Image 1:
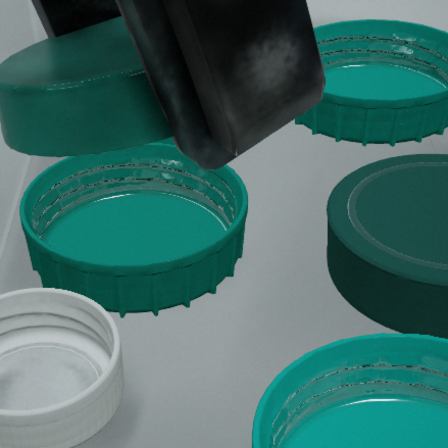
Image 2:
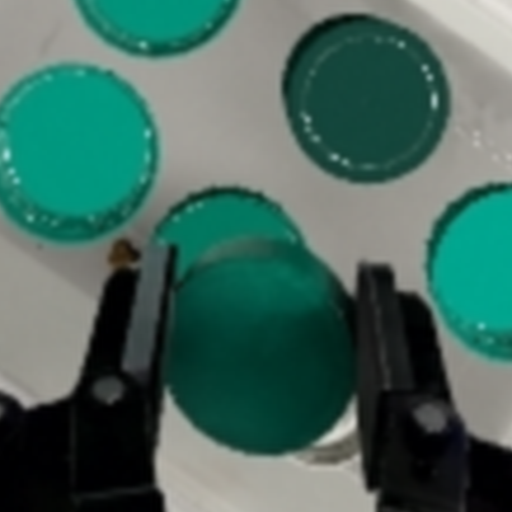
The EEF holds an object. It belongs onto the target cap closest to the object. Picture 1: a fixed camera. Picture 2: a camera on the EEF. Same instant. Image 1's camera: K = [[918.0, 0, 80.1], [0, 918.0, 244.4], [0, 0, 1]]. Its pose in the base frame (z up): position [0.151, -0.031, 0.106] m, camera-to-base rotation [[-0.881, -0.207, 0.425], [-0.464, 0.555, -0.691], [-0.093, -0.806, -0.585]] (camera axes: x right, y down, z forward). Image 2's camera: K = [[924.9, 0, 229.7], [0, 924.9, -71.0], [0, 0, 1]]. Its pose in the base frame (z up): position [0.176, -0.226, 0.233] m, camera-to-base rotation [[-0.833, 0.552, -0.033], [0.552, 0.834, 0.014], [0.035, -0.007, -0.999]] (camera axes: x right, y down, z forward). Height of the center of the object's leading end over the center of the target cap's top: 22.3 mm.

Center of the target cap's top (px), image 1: (132, 197)
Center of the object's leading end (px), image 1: (130, 106)
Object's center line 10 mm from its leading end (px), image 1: (117, 44)
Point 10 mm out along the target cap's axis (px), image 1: (129, 149)
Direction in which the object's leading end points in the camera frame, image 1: [0.23, 0.88, 0.40]
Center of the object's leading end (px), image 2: (263, 333)
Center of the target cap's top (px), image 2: (226, 280)
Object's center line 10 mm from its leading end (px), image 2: (255, 356)
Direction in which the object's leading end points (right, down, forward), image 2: [0.21, -0.03, 0.98]
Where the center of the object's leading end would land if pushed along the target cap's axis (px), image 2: (256, 292)
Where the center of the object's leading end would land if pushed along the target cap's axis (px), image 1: (138, 221)
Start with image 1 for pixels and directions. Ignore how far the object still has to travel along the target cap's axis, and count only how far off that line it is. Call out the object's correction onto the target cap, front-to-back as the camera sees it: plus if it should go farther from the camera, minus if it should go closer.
+7.7 mm
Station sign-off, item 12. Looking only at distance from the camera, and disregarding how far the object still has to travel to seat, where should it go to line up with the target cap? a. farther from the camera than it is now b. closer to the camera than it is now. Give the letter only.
a
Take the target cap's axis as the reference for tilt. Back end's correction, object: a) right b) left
a
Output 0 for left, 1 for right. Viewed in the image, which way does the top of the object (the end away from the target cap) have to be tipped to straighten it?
1
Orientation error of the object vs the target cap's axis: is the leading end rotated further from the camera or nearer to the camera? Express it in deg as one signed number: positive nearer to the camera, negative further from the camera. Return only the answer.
11.2
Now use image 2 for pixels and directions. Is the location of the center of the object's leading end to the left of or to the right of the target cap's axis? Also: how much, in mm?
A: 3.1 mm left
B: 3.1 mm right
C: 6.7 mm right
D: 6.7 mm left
C
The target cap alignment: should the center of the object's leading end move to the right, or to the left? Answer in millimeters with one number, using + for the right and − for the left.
-6.7
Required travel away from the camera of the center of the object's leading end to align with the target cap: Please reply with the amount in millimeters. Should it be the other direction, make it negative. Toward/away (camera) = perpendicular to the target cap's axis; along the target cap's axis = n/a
-3.9
